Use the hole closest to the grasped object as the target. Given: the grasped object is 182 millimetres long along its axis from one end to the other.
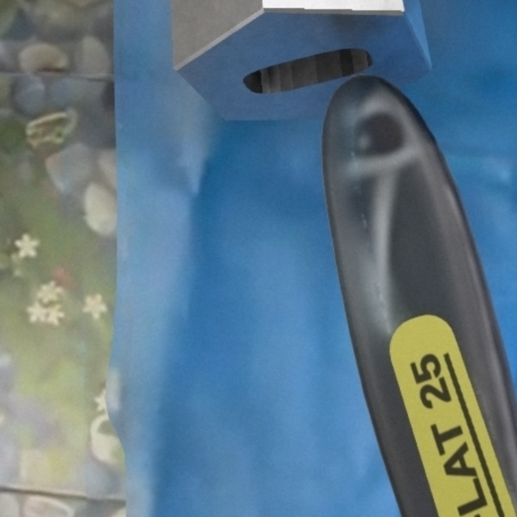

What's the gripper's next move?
Swing the grasped object's back end 6° left, pivoting on its leading end. Shift the grasped object 7.7 mm left and 2.5 mm to the far side. Then slide it straight in.

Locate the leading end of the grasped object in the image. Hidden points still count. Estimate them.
[356, 77]

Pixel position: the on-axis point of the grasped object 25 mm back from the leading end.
[396, 225]

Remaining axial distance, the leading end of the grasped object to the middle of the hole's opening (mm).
3.5 mm

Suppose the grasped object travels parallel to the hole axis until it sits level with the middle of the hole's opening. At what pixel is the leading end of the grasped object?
[354, 58]

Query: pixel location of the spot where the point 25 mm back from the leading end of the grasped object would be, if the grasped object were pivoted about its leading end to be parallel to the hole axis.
[378, 229]
